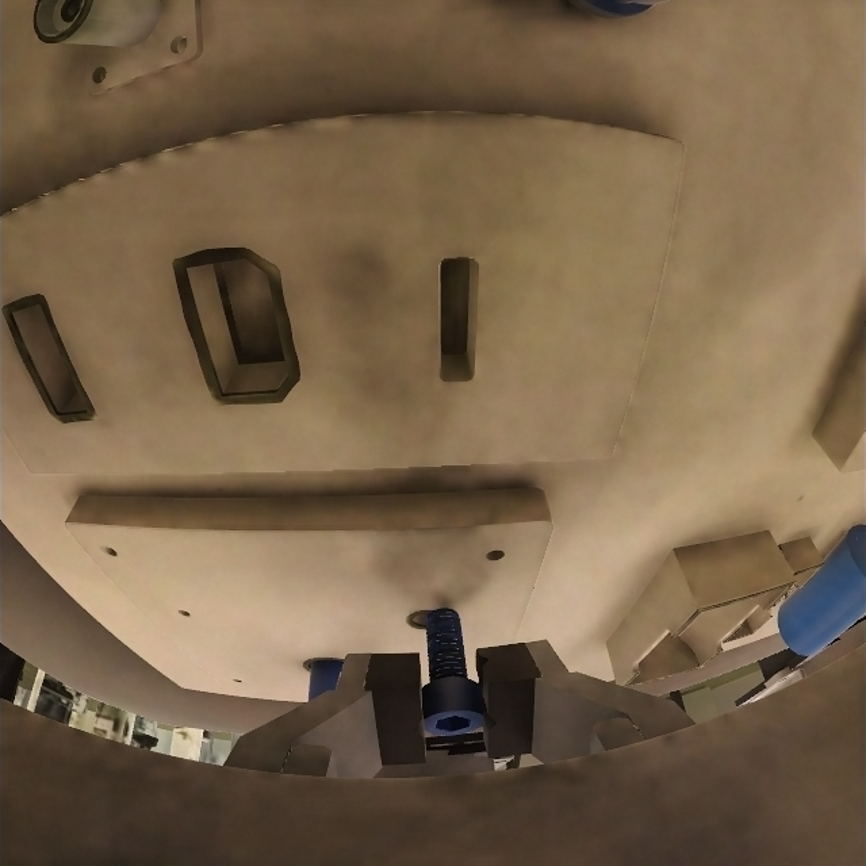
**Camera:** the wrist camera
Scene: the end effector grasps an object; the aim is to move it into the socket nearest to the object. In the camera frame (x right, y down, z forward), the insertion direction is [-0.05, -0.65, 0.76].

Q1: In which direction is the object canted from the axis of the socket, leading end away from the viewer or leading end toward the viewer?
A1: Away
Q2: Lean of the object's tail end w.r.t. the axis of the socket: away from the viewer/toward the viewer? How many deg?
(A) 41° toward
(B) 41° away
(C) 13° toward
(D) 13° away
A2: C
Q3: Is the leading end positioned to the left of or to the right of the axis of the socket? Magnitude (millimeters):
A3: 3 mm right
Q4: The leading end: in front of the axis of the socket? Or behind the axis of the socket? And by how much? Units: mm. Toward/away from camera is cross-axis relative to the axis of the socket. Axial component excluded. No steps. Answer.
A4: 7 mm in front
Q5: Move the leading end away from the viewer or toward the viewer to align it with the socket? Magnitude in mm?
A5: 7 mm away
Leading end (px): x=442, y=618
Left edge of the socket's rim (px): x=412, y=621
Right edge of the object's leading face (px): x=460, y=617
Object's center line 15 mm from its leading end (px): x=448, y=671
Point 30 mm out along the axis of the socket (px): x=436, y=735
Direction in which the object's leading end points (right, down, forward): [-0.06, -0.47, 0.88]
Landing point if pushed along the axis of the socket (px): x=442, y=607
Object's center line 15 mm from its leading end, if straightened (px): x=447, y=677
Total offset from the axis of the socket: 7 mm
